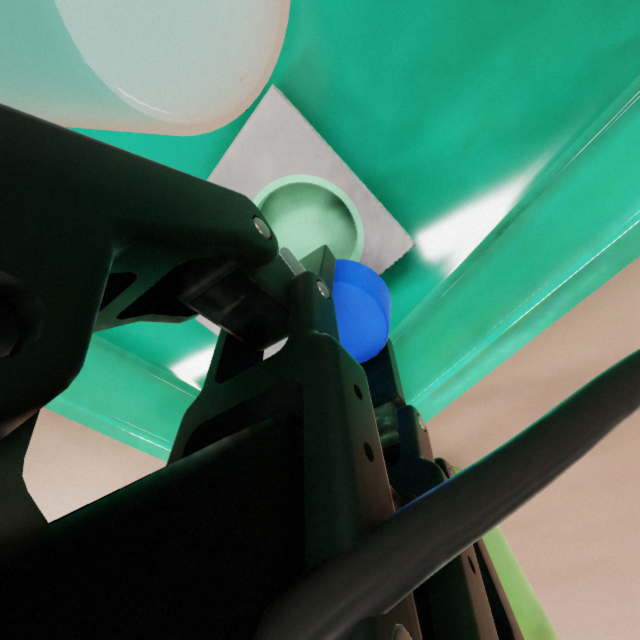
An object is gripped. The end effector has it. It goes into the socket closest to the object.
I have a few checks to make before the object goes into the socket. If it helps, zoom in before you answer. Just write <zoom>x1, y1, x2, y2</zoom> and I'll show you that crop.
<zoom>70, 130, 430, 490</zoom>
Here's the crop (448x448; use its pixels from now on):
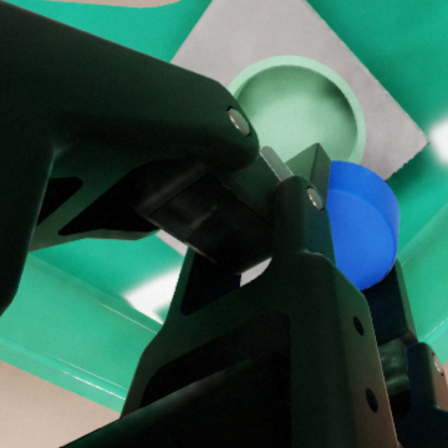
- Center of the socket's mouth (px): (290, 138)
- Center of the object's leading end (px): (339, 215)
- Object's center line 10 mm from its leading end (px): (333, 233)
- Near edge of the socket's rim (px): (300, 66)
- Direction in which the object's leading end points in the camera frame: [0.22, -0.56, 0.80]
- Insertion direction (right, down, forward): [0.08, -0.49, 0.87]
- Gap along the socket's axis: 5.1 mm
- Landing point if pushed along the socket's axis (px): (339, 209)
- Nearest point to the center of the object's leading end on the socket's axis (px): (287, 142)
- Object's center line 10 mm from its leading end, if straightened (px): (339, 230)
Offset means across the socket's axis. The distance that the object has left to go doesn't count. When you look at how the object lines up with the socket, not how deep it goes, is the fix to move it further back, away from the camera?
No
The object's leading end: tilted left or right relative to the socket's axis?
Right
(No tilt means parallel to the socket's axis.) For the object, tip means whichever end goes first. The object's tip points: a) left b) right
b
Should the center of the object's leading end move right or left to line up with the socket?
Left
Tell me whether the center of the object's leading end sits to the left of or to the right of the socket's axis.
Right
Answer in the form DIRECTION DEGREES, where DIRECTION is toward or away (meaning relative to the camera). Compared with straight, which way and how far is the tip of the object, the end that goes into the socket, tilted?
toward 7
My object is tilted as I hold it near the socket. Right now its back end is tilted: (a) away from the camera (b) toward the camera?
a
